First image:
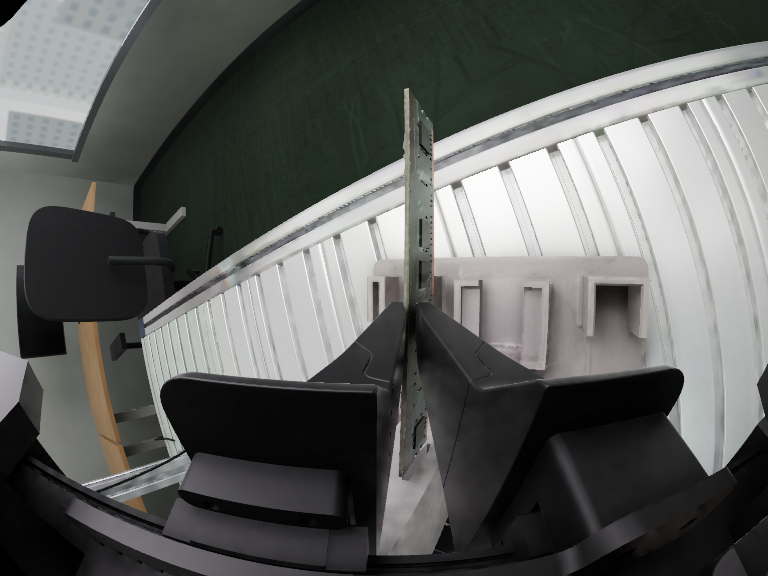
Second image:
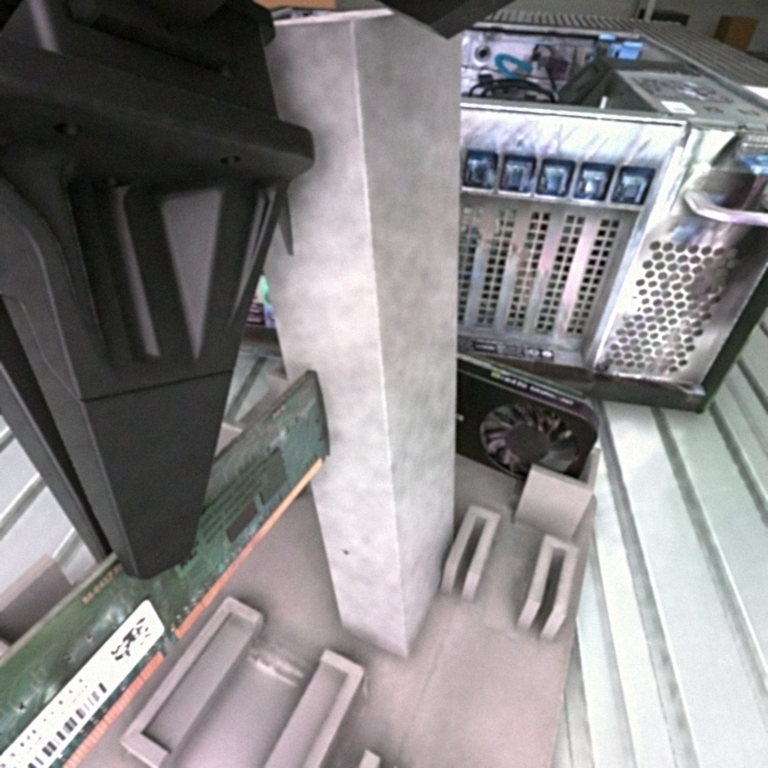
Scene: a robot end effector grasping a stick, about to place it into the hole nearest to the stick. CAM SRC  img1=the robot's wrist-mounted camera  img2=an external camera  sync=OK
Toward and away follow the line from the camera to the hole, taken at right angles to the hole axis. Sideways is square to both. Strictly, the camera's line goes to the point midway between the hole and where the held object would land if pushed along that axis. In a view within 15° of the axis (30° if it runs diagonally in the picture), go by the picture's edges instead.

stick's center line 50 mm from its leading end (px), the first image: (419, 333)
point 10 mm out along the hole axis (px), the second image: (301, 438)
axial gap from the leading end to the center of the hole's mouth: 3 mm
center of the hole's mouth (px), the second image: (320, 415)
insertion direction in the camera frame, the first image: [-0.01, 1.00, 0.02]
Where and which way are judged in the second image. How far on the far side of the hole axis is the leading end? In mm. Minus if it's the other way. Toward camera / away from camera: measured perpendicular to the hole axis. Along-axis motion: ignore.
-2
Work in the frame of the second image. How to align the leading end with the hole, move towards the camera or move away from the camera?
away
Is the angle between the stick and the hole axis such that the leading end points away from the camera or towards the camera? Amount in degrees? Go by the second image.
away, 1°
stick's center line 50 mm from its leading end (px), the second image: (186, 559)
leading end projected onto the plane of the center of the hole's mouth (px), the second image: (322, 411)
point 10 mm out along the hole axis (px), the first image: (419, 438)
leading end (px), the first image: (414, 456)
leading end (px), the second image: (318, 416)
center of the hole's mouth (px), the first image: (418, 460)
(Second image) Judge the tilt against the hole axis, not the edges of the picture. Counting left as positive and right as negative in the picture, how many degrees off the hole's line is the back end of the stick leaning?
2°
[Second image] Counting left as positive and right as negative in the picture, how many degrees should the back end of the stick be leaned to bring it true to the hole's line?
-2°
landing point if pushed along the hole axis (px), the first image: (414, 462)
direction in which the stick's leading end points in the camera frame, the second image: [0.45, -0.54, 0.71]
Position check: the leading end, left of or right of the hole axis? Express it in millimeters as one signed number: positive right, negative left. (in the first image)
-2
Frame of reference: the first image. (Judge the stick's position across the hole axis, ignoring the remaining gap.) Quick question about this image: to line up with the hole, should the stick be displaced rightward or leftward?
It should be displaced rightward.
